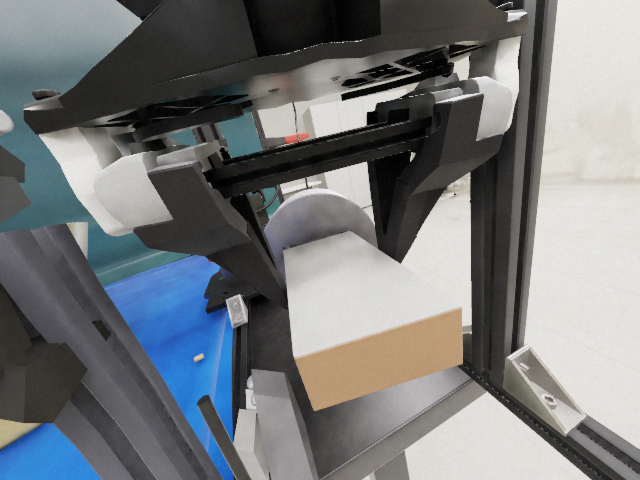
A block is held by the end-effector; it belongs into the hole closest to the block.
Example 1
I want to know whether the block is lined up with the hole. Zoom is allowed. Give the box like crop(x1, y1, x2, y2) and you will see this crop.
crop(190, 180, 460, 450)
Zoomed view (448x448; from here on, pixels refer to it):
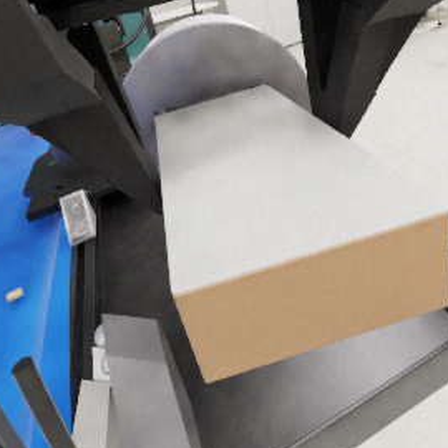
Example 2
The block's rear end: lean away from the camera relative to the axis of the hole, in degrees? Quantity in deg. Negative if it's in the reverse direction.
-1
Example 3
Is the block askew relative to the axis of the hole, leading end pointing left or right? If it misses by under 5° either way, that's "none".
left
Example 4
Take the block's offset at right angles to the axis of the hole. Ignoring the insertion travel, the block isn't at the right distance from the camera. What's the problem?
It's too close to the camera.
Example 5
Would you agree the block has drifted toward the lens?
Yes
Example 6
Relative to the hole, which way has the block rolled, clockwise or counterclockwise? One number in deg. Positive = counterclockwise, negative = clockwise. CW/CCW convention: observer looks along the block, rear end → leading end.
0
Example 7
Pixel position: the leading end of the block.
(217, 124)
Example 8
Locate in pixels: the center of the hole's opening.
(217, 123)
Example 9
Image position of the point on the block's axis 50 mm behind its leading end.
(242, 168)
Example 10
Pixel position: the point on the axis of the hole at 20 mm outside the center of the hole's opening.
(220, 138)
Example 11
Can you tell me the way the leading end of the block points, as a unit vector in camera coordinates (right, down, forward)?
[-0.19, -0.28, 0.94]
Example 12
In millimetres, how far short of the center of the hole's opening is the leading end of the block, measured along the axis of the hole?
5.7 mm
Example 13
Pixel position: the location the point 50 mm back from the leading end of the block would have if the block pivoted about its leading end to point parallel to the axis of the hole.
(226, 174)
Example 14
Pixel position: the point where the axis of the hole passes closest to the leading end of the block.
(217, 127)
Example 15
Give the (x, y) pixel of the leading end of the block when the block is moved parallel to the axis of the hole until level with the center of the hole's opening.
(216, 120)
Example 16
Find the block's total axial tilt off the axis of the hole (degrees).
7°
